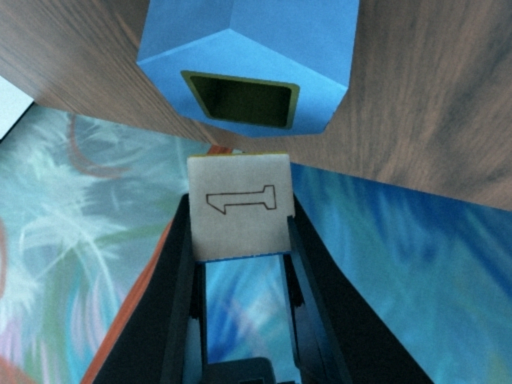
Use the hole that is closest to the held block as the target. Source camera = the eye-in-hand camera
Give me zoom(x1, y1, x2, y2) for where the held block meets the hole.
zoom(90, 70, 370, 350)
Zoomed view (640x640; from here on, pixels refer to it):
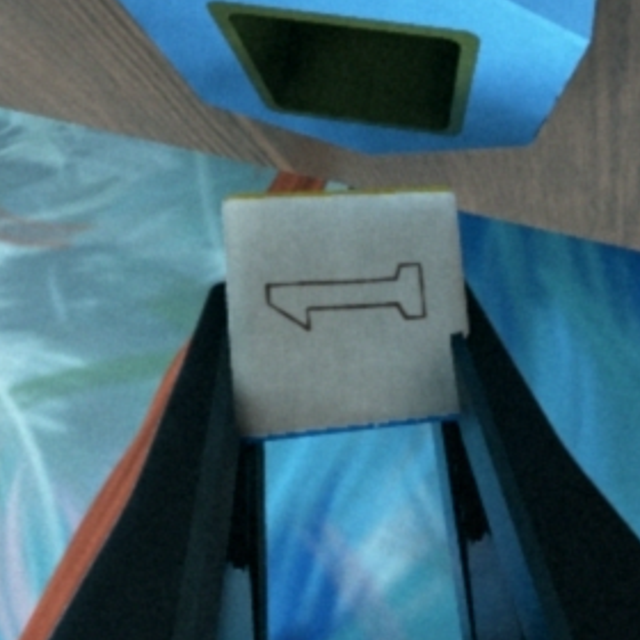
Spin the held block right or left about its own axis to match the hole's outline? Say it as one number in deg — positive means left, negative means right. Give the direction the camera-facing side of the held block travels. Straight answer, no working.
+14
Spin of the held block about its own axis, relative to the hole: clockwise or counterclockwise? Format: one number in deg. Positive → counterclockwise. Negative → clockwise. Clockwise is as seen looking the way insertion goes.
-14
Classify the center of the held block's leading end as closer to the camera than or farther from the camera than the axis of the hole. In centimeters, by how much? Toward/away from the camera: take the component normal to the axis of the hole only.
0.09 cm farther
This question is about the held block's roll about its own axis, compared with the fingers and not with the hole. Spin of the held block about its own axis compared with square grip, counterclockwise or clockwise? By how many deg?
7 deg clockwise
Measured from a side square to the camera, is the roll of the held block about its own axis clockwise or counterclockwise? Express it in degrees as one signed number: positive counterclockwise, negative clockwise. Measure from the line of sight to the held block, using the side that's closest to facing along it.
-7
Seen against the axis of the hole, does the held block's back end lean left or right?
right
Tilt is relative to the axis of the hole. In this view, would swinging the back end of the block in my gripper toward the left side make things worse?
No
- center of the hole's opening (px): (353, 80)
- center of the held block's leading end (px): (330, 213)
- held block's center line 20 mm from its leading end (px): (340, 345)
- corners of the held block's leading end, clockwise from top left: (220, 191), (458, 184), (404, 227), (232, 236)
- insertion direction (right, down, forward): [0.16, -0.98, 0.11]
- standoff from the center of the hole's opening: 2.10 cm
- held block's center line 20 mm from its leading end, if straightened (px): (307, 344)
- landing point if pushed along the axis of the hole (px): (353, 82)
